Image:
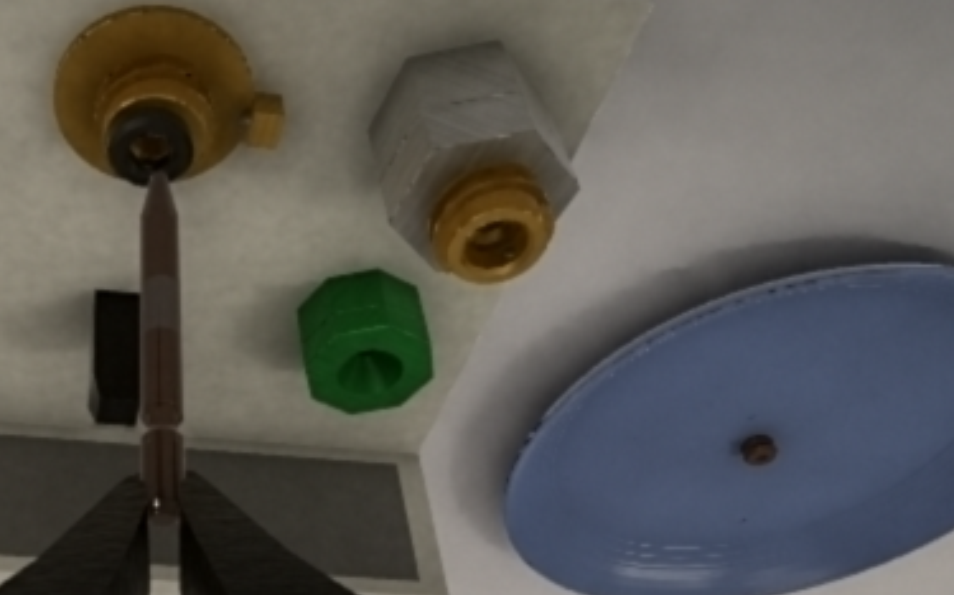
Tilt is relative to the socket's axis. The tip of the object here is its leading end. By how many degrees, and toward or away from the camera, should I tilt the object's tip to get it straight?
9 degrees, away from the camera.

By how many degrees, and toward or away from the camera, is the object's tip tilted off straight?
9 degrees, toward the camera.

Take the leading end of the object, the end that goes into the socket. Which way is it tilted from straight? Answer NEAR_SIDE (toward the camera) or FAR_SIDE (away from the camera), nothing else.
NEAR_SIDE

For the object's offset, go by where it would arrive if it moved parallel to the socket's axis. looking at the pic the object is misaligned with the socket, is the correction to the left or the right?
to the left
